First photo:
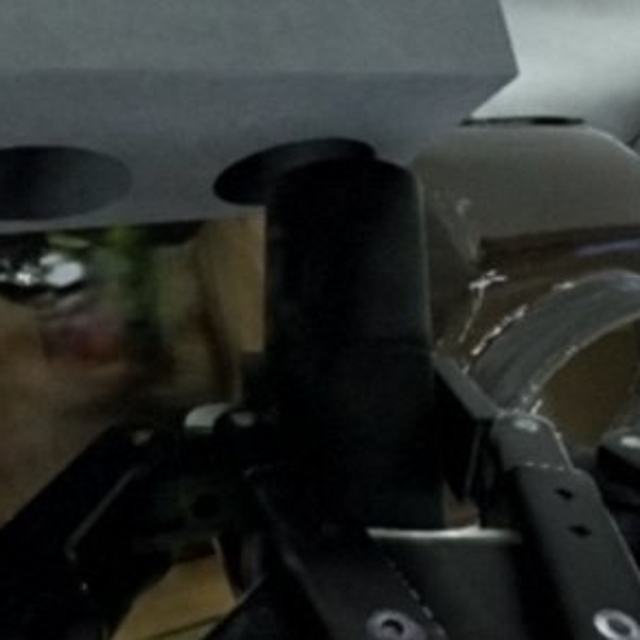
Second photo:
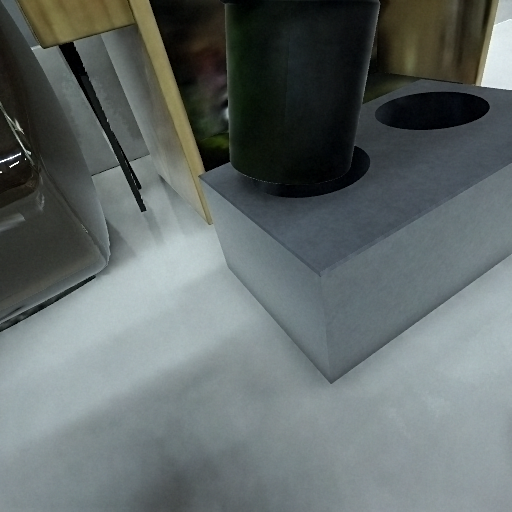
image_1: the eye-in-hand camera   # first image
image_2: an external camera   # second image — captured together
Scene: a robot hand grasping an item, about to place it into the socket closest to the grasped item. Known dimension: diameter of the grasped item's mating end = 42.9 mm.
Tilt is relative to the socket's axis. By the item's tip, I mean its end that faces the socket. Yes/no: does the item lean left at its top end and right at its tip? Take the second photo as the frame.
no

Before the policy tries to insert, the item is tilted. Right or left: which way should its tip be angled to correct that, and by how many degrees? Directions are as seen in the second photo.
Right, 11.4 degrees

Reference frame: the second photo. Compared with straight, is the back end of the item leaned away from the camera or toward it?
Away from the camera

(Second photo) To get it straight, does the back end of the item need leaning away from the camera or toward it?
Toward the camera

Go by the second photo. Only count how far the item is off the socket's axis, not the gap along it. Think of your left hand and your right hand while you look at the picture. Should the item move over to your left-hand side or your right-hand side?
It should move over to the right-hand side.

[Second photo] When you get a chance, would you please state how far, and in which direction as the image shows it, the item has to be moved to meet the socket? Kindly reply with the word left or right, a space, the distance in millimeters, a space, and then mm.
right 6.7 mm

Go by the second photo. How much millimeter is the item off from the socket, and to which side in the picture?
6.7 mm to the left

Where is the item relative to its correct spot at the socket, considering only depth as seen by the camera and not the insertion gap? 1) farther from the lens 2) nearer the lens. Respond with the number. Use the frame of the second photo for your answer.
2
